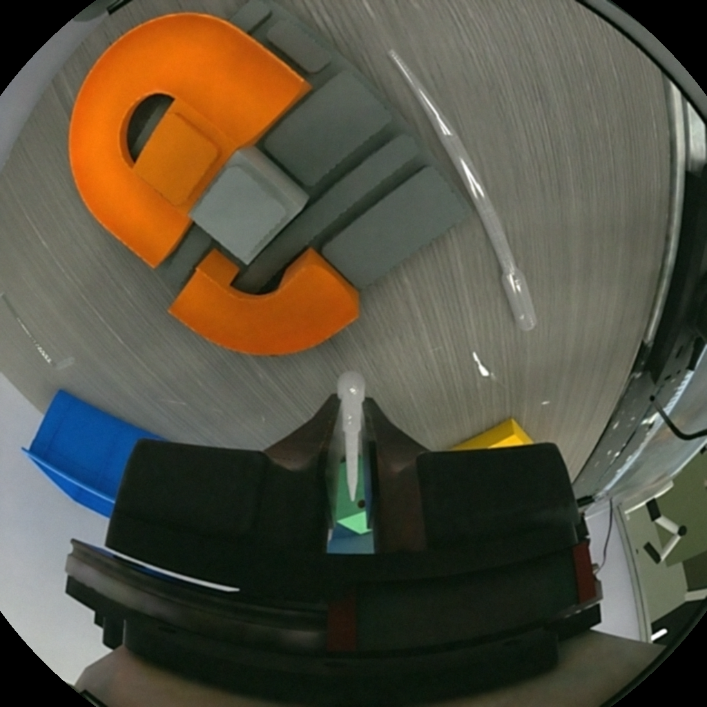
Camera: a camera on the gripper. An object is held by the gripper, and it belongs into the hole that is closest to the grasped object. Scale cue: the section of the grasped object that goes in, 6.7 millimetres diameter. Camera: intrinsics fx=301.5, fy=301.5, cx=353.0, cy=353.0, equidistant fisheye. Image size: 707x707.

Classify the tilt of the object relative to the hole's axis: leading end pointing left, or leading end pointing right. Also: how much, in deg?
24° left
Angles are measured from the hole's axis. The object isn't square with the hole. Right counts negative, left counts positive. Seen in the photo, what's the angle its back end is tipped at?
-24°
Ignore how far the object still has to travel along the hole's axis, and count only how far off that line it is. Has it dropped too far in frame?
No
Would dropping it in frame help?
Yes
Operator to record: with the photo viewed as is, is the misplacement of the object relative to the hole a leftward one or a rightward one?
Leftward
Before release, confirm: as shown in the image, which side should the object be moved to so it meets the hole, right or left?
Right
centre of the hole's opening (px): (361, 503)
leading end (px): (352, 499)
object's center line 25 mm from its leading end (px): (352, 489)
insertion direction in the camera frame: [0.41, 0.67, 0.62]
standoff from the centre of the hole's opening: 2.4 mm
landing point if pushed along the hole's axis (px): (353, 500)
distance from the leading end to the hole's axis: 8.6 mm
